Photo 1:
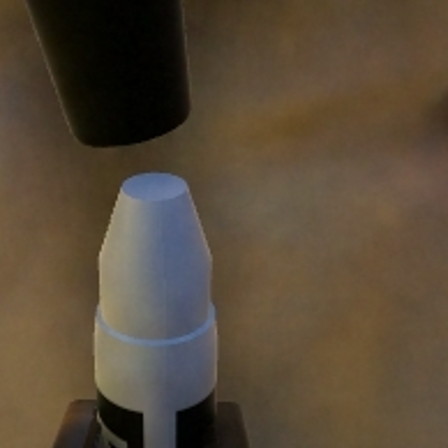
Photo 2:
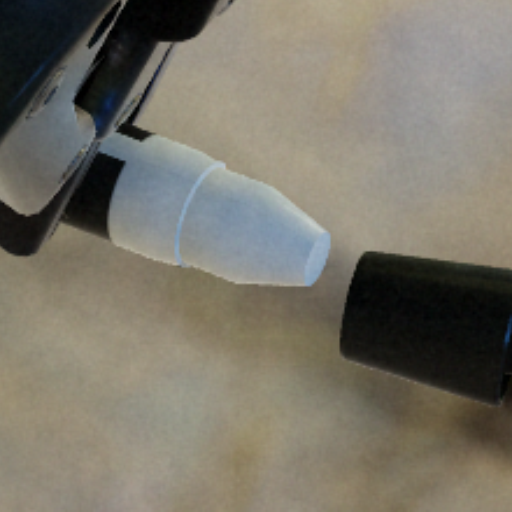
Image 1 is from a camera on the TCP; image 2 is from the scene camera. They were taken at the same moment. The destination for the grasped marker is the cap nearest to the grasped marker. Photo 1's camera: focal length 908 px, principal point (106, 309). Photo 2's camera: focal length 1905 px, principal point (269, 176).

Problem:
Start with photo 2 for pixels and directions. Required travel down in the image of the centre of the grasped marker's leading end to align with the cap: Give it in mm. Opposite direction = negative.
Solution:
+5.1
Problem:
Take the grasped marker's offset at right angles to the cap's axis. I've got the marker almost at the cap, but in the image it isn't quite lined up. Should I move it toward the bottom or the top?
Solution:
bottom
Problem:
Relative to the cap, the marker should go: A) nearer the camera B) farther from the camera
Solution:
B
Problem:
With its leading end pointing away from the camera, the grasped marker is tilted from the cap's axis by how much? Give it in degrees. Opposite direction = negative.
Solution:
-6
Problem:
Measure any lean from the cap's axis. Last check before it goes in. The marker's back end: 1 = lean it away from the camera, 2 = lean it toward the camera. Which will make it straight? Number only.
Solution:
2
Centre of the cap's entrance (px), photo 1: (131, 120)
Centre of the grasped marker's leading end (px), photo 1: (154, 186)
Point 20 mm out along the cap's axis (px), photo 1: (160, 253)
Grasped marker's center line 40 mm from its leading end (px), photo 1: (156, 438)
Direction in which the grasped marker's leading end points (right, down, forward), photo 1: [-0.04, -0.84, -0.54]
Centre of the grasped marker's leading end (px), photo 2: (317, 259)
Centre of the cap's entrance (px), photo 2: (354, 304)
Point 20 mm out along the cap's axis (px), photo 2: (220, 275)
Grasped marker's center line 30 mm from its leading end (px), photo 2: (130, 187)
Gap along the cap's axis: 4.9 mm
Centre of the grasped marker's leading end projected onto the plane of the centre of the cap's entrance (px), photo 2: (351, 266)
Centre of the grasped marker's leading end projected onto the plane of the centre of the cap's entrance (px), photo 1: (146, 149)
